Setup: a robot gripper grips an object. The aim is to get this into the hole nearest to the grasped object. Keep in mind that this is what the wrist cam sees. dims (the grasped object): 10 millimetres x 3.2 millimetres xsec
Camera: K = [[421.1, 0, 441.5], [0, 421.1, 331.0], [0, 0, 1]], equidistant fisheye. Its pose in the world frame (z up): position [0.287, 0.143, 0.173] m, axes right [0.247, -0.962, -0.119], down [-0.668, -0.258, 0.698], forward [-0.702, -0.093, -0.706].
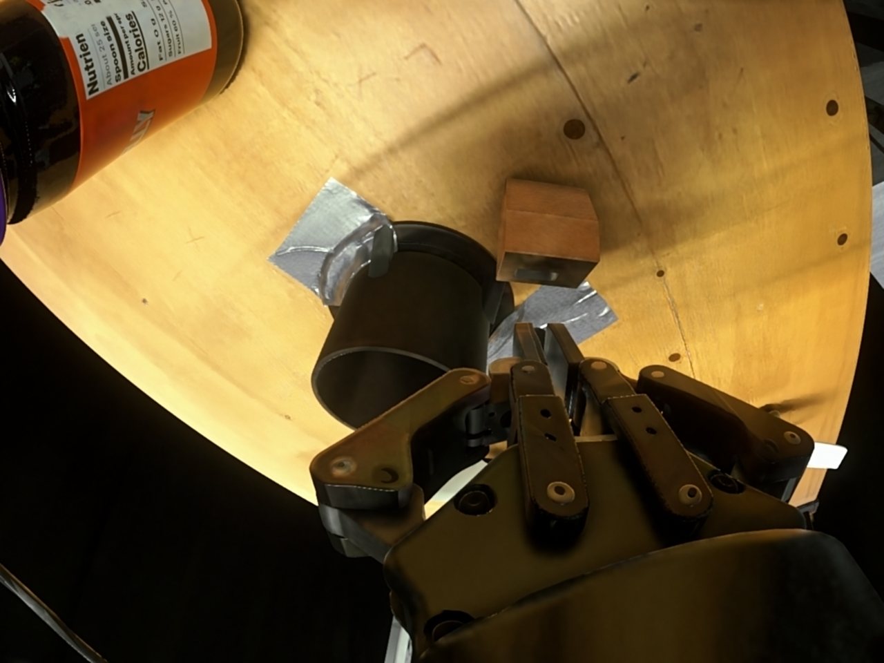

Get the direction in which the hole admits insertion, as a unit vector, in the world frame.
[0.51, 0.13, -0.85]
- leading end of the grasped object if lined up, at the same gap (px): (533, 320)
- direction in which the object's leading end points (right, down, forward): [0.01, -0.96, 0.27]

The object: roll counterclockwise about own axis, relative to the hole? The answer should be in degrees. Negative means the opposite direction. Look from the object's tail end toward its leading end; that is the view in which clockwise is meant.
12
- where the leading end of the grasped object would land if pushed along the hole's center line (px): (537, 285)

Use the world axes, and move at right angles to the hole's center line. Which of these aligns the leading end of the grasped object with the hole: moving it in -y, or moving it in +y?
+y
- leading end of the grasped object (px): (535, 328)

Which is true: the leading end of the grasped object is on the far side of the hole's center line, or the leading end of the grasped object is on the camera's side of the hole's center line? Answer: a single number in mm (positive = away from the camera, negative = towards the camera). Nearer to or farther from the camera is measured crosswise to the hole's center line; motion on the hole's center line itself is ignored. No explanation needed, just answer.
11.6

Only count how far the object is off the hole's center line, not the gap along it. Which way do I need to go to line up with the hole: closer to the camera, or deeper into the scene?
Closer to the camera.
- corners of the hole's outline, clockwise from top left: (517, 268), (557, 273), (551, 281), (514, 277)

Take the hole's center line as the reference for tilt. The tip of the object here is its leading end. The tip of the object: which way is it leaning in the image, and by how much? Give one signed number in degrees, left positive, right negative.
5°

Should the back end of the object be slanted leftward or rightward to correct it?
It should be slanted leftward.
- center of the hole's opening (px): (535, 275)

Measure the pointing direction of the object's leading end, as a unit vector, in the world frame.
[0.46, 0.21, -0.86]
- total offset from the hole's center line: 11.7 mm
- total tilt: 5°
